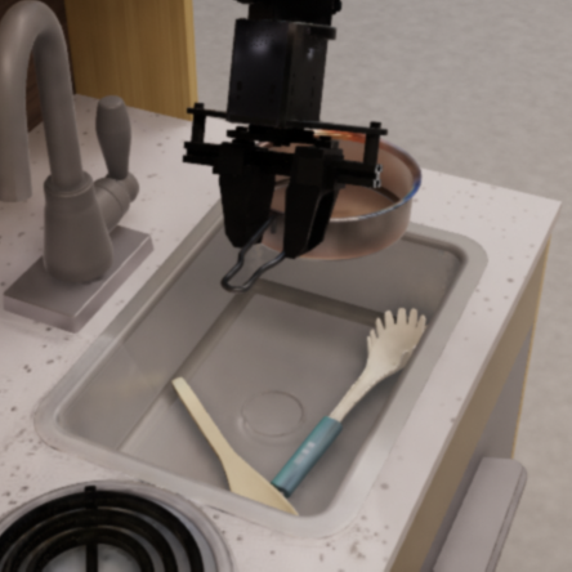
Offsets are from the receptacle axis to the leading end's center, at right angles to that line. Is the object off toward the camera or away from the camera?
toward the camera

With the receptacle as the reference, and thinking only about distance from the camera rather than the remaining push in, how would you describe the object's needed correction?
Further from the camera

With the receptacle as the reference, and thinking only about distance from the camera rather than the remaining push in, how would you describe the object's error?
Closer to the camera than the target

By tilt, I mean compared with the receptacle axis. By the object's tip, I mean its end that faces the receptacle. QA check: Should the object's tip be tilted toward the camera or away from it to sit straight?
The tip should be tilted 5° away from the camera.

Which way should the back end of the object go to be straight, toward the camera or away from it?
Toward the camera, by 5°.

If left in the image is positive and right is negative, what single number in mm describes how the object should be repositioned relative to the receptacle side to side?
+27 mm

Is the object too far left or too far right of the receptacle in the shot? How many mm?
Right, 27 mm

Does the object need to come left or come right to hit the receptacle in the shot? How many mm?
Left, 27 mm
